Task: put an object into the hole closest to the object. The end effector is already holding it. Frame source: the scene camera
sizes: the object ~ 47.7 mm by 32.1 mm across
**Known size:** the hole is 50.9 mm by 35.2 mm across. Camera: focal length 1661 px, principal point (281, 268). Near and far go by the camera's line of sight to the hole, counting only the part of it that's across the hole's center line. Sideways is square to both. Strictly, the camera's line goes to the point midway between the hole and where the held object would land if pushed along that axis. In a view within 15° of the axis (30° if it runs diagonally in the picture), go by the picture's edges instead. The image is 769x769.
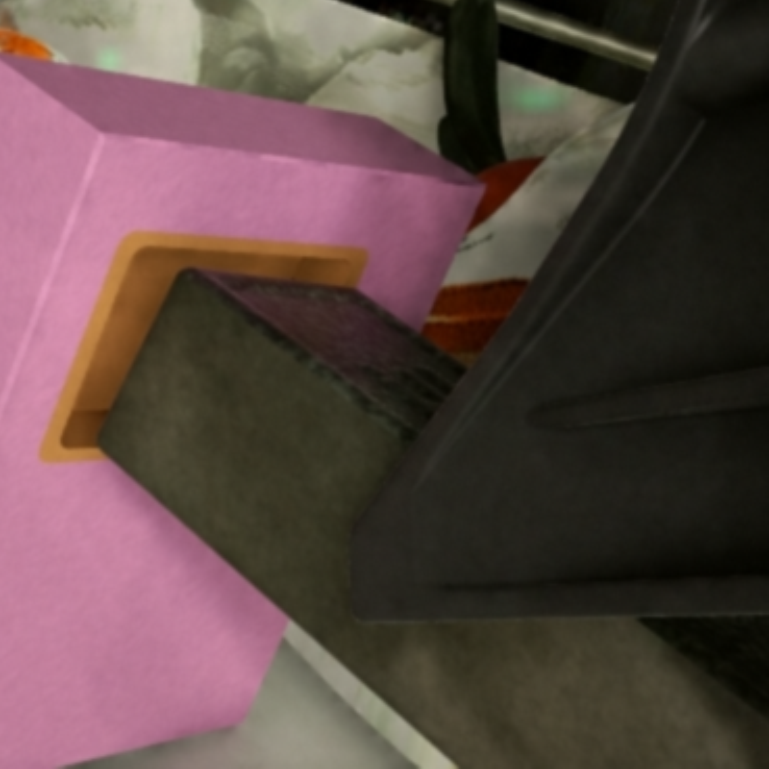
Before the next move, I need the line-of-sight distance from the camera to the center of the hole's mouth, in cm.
26.8 cm
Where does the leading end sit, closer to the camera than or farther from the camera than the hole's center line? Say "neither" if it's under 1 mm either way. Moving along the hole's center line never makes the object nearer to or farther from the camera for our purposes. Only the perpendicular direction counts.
neither
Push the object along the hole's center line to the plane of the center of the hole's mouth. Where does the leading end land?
(214, 348)
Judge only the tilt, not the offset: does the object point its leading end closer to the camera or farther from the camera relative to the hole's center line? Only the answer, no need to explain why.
Closer
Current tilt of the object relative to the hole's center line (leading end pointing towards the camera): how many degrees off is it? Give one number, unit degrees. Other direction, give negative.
4
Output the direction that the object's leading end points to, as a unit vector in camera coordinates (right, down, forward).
[-0.68, -0.49, 0.54]
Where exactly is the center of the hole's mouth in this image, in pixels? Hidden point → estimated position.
(213, 350)
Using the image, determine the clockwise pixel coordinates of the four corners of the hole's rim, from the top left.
(135, 244), (355, 259), (278, 437), (55, 450)
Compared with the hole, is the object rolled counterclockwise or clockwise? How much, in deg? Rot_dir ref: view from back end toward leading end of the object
Clockwise, 5°
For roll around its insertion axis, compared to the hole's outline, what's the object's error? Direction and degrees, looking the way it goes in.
Clockwise 5°
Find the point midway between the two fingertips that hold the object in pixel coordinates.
(439, 571)
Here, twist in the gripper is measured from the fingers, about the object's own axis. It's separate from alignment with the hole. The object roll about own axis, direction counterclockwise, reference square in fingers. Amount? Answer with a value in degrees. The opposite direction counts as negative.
4
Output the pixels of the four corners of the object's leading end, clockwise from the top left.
(175, 260), (353, 284), (270, 441), (86, 443)
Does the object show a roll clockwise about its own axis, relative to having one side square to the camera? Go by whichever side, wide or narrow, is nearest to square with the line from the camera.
No
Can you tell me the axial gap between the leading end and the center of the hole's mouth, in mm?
3.3 mm
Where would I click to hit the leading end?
(227, 358)
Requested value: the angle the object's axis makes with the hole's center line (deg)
4°
